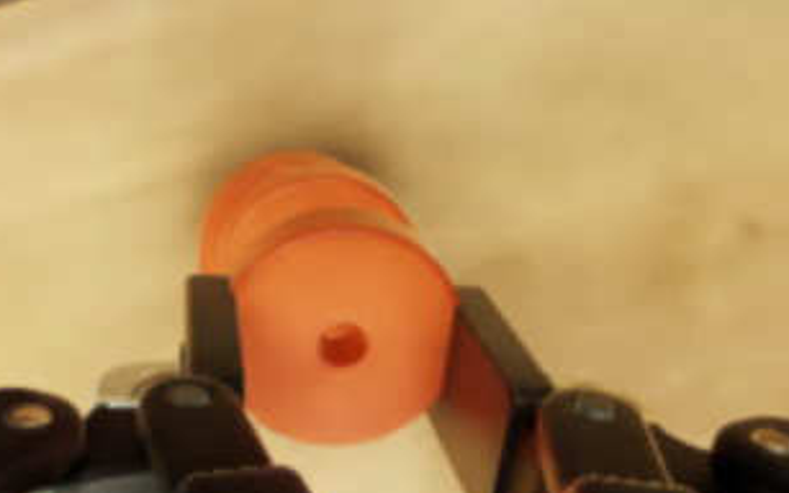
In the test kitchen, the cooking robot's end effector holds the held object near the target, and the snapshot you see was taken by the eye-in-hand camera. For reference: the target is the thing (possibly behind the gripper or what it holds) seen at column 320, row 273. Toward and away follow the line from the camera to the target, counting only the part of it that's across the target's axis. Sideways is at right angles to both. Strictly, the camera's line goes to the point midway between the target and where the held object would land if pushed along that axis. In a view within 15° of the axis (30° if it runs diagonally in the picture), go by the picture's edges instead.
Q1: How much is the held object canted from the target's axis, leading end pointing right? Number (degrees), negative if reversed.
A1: 1

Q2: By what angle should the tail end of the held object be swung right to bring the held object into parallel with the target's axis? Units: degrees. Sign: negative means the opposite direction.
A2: 1

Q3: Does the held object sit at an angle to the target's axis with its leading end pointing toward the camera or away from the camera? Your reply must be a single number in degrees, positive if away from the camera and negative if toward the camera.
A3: -1

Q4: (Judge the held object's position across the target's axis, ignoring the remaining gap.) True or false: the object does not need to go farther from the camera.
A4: False

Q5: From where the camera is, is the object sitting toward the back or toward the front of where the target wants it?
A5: front
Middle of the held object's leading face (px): (331, 314)
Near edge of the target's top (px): (288, 182)
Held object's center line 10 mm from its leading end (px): (341, 342)
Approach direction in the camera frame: [-0.01, -0.38, 0.92]
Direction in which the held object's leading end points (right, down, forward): [0.00, -0.39, 0.92]
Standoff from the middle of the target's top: 27.6 mm
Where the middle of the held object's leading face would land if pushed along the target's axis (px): (310, 253)
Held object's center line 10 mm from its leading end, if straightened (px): (341, 341)
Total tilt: 1°
